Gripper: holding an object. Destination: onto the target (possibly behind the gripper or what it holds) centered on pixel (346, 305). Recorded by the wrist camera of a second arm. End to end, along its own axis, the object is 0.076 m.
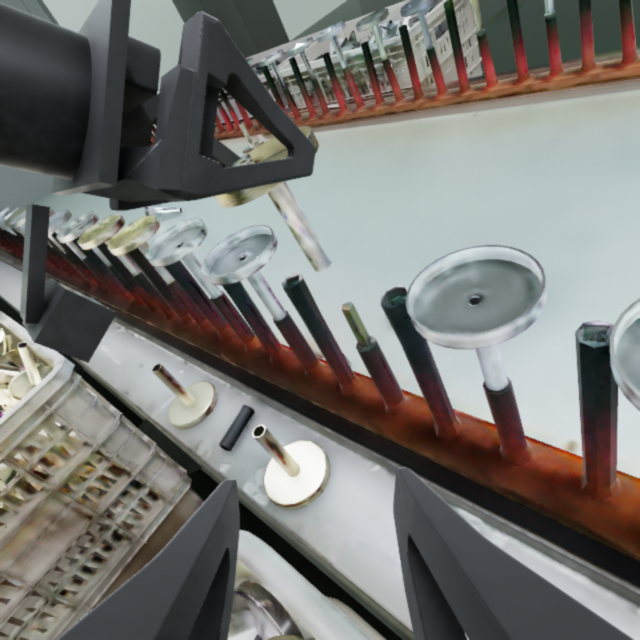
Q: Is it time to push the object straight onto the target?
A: Not yet. Swing the object's rear end 3° right and 4° closer to the camera, pivoting on its lower end. Shift the object 1.7 mm right and 3.1 mm closer to the camera. Then push it straight on.

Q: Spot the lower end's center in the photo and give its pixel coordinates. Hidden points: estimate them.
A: (323, 265)

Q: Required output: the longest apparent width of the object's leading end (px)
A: 19 px

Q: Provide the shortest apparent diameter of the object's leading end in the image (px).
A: 9 px

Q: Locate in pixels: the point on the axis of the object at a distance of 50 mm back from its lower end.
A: (283, 199)

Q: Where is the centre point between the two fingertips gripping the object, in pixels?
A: (276, 169)

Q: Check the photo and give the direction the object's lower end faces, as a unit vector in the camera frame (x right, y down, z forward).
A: [0.46, 0.70, 0.54]

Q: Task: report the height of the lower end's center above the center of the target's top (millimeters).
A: 35.0 mm

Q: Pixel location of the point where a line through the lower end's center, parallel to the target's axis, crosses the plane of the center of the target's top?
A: (343, 304)

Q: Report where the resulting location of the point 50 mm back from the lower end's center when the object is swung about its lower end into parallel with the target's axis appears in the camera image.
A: (288, 199)
